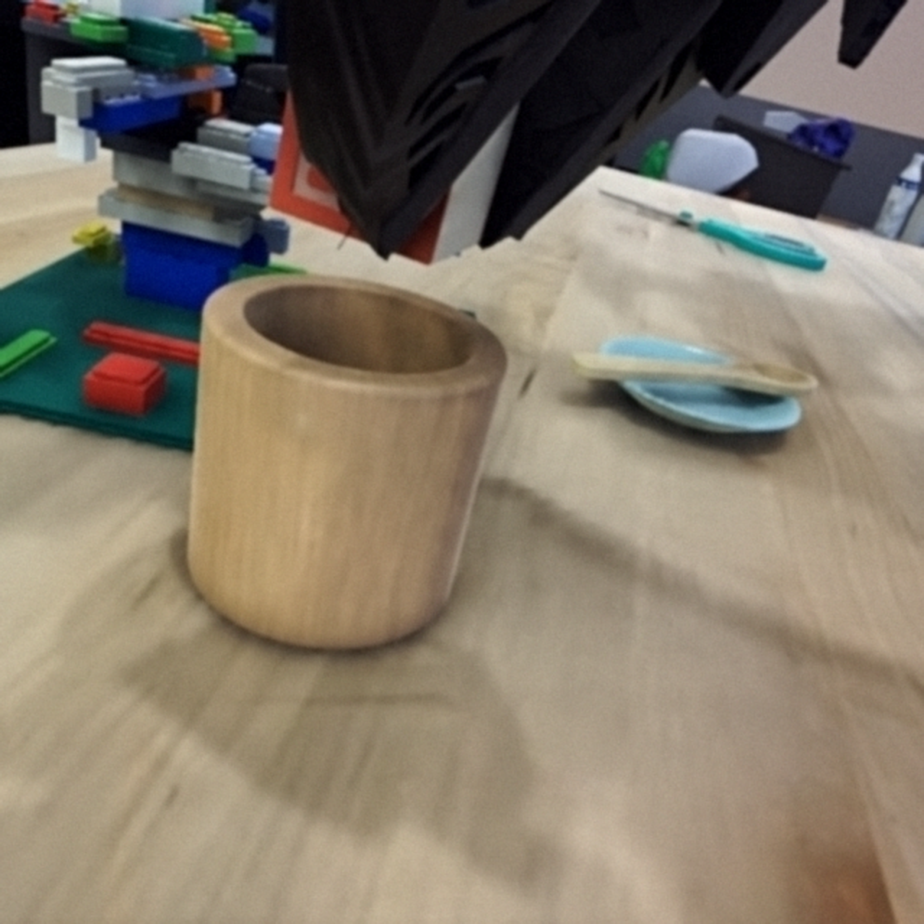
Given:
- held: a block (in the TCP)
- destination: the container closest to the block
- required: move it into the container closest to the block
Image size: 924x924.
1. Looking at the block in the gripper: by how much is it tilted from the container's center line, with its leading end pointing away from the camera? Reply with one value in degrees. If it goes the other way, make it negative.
-2
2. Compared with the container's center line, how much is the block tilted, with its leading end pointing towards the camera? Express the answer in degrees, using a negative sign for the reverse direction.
2
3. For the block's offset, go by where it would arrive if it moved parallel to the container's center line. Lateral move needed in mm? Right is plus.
-0.8 mm
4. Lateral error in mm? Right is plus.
0.8 mm
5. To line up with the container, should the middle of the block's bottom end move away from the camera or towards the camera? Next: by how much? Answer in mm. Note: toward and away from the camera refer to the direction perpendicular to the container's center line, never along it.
Away, 3.8 mm
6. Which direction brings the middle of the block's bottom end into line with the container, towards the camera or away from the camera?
Away
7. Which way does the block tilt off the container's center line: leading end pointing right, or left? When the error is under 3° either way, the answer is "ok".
Left
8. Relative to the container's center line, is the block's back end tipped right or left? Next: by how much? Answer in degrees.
Right, 4°
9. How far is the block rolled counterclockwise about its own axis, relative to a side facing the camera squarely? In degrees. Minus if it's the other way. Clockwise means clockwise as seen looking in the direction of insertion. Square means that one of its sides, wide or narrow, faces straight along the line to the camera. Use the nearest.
-19
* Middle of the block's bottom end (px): [381, 227]
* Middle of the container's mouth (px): [362, 323]
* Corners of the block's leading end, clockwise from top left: [267, 208], [343, 196], [479, 244], [429, 266]
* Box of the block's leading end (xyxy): [267, 196, 479, 266]
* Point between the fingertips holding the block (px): [402, 188]
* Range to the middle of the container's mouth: 15.8 cm
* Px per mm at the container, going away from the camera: 1.8
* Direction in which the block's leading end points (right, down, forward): [-0.28, 0.86, 0.43]
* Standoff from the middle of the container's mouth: 19.6 mm
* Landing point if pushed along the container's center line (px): [365, 330]
